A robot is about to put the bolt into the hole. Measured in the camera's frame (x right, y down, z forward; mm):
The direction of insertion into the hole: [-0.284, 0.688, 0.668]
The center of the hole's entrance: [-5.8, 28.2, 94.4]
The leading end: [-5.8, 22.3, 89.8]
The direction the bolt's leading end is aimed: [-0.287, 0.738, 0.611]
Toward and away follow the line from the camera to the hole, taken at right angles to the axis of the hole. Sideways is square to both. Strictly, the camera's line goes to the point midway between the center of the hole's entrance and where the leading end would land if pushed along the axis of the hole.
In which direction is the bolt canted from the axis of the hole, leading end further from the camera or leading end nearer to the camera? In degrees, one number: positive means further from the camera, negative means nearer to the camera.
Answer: -4.1
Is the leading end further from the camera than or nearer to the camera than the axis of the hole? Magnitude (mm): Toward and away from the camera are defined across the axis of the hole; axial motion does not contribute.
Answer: 0.1 mm further
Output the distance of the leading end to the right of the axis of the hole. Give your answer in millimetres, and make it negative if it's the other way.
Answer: -2.3
